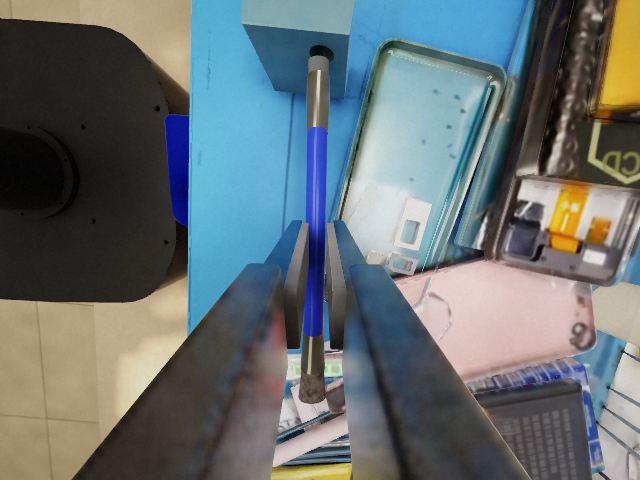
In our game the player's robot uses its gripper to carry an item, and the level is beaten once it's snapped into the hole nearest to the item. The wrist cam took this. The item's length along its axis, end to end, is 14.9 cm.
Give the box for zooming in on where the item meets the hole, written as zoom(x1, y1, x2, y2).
zoom(250, 20, 430, 200)
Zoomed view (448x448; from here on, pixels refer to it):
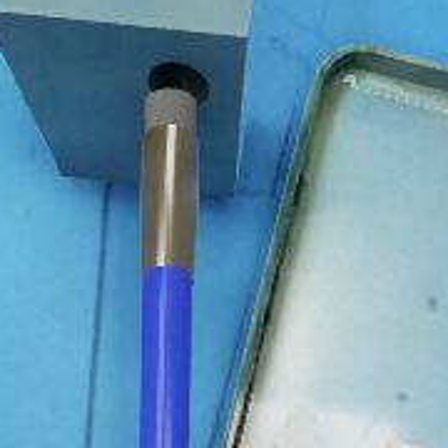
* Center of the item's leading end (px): (171, 103)
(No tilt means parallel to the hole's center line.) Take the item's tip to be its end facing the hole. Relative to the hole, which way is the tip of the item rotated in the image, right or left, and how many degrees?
Left, 7 degrees
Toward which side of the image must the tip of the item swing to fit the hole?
Right
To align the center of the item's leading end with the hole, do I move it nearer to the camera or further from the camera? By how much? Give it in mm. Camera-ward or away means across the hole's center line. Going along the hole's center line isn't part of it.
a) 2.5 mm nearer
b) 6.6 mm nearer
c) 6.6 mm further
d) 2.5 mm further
c
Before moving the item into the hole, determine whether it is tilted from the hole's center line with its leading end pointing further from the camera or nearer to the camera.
Further
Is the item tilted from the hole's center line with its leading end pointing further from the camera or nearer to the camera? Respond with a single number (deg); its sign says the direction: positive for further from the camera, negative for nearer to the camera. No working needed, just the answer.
+3
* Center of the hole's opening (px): (178, 86)
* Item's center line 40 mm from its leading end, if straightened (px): (136, 356)
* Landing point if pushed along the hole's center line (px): (177, 54)
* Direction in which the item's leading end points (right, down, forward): [0.02, -0.99, -0.10]
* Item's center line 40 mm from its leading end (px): (166, 357)
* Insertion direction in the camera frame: [0.15, -0.98, -0.13]
